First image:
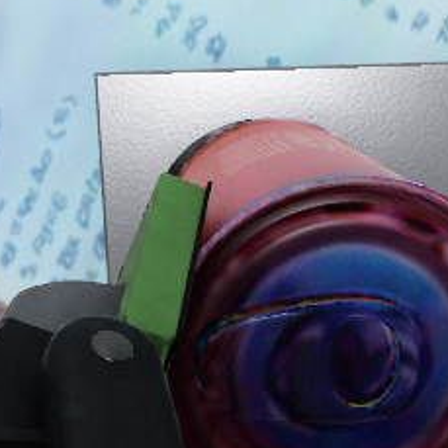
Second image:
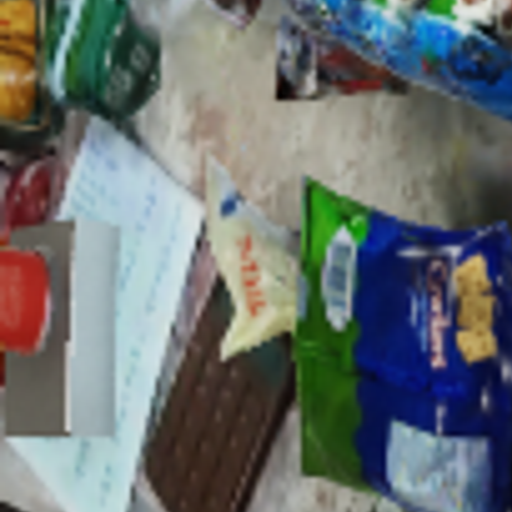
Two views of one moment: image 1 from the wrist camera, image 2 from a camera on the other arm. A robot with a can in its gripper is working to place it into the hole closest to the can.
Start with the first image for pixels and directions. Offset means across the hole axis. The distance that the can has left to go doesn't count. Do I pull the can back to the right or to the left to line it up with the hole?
left
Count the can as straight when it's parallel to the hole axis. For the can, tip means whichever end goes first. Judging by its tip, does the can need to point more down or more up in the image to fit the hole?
down
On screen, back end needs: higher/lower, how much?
Higher, 2°
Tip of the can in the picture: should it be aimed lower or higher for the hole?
lower
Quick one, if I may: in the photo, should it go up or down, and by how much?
Down, 1.4 mm
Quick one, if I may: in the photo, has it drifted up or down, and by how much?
Up, 1.4 mm
